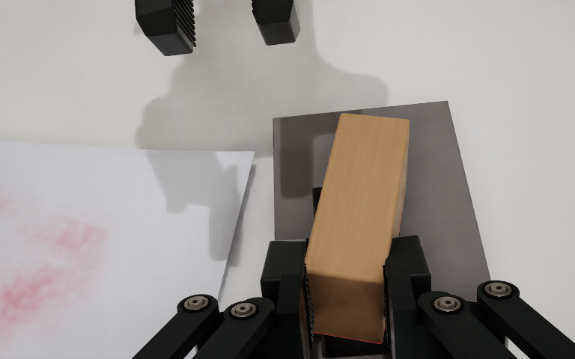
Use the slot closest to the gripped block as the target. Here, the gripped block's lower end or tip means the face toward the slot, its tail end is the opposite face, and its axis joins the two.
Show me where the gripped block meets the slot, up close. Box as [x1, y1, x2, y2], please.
[250, 59, 550, 359]
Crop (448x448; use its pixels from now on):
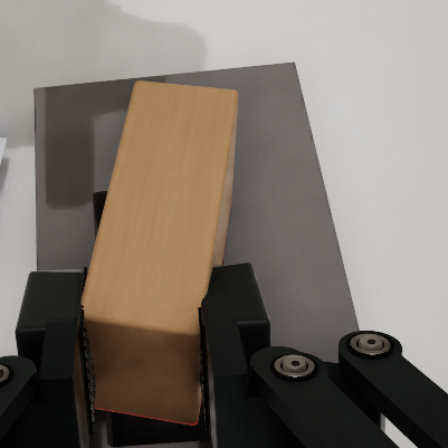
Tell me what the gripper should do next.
Roll the gripped block 14° counterclockwise, as seen from its tail end. Then push it straight in.
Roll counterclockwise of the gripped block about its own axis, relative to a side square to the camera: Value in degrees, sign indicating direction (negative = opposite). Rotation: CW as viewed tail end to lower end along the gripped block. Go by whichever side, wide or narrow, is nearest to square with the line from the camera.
-10
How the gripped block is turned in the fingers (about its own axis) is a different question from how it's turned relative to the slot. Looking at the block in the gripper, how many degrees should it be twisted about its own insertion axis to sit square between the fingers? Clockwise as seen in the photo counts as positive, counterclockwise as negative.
-12°
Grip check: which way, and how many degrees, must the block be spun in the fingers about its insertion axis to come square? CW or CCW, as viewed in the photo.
CCW 12°
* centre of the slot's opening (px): (164, 303)
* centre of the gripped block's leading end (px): (166, 297)
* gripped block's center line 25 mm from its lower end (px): (164, 211)
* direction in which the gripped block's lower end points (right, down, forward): [0.10, 0.61, 0.79]
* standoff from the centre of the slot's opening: 1 mm
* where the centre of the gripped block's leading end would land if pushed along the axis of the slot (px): (166, 301)
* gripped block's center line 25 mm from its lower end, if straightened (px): (161, 211)
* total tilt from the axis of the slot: 1°
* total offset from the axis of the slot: 1 mm
